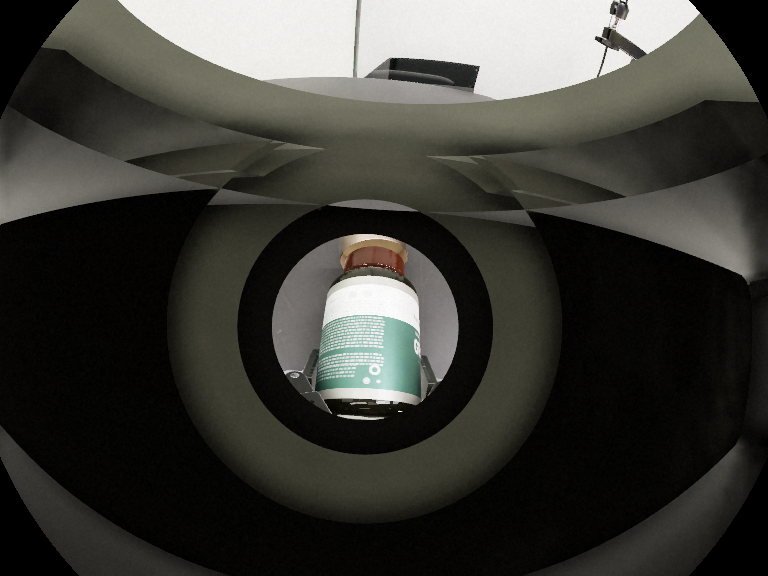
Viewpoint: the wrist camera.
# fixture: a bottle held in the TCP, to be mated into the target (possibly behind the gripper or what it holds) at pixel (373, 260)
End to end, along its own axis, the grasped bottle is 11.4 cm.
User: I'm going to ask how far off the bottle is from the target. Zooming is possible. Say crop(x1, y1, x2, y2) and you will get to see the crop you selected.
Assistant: crop(240, 200, 530, 490)
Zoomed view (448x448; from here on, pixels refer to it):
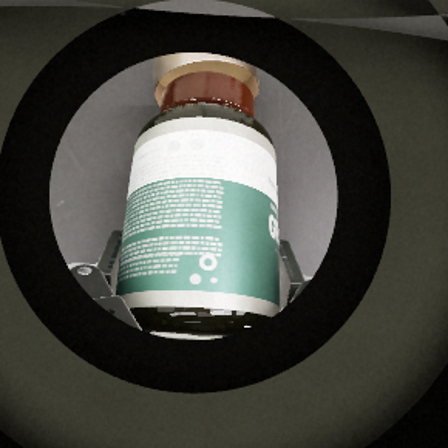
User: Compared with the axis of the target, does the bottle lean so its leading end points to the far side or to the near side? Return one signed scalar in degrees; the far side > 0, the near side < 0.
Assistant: 5
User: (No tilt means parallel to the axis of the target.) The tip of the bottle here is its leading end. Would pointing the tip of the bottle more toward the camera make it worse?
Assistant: No
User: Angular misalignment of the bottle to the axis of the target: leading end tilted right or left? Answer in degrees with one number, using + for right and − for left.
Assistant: 6
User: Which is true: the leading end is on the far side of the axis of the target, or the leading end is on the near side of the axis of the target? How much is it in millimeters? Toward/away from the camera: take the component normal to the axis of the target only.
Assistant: Near side, 0.2 mm
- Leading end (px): x=207, y=102
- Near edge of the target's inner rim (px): x=204, y=60
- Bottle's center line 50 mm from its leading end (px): x=202, y=194
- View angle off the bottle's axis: 52°
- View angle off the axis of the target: 55°
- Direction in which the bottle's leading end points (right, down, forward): [0.03, -0.83, 0.56]
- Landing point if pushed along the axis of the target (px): x=207, y=92
